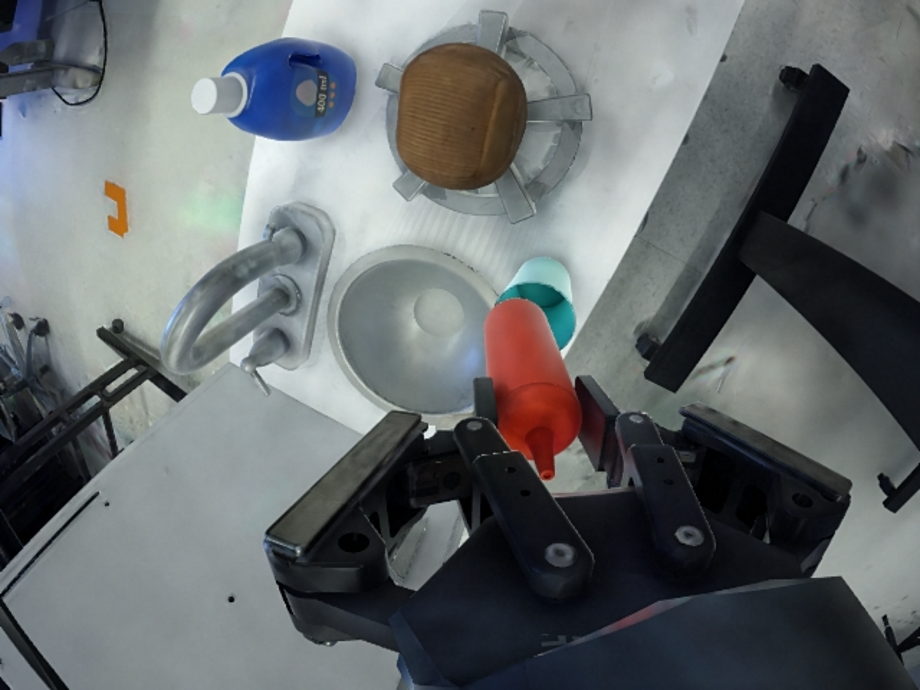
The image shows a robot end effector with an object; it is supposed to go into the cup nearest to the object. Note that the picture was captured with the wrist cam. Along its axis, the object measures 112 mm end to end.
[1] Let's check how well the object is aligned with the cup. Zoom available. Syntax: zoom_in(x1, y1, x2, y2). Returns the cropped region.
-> zoom_in(350, 230, 670, 550)
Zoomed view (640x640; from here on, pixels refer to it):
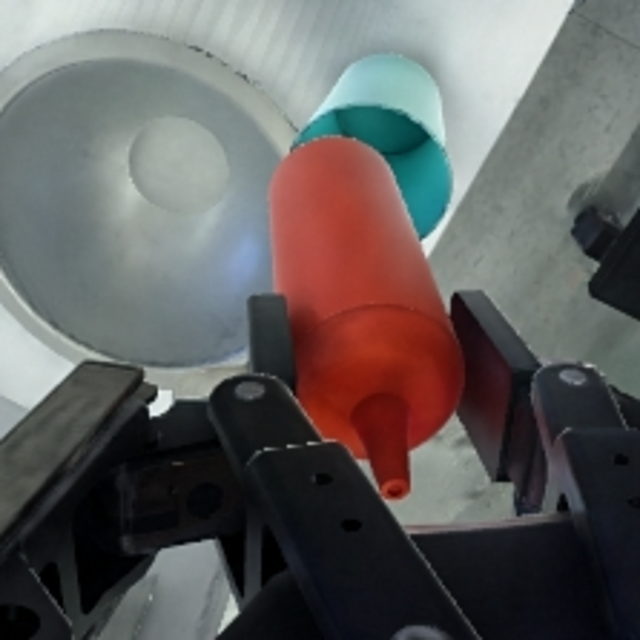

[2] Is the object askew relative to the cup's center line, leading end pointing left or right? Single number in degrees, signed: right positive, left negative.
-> -13.1

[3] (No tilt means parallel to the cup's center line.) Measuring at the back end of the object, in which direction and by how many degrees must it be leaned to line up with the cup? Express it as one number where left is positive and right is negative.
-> +13.1°

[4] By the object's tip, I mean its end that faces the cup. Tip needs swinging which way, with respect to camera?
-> Toward the camera.

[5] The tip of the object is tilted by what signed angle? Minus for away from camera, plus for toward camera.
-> -3.7°

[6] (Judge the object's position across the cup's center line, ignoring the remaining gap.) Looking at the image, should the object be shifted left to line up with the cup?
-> No

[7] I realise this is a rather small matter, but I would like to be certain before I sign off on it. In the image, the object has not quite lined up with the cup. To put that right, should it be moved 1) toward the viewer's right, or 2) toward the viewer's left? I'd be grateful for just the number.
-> 1
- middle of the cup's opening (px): [368, 182]
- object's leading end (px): [332, 193]
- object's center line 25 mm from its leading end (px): [341, 236]
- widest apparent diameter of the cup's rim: 162 px
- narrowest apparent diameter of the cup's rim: 145 px
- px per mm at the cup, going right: 3.5
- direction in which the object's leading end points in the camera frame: [0.02, -0.46, 0.89]
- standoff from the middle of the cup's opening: 0.019 m
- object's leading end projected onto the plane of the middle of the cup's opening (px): [341, 166]
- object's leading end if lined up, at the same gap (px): [361, 211]
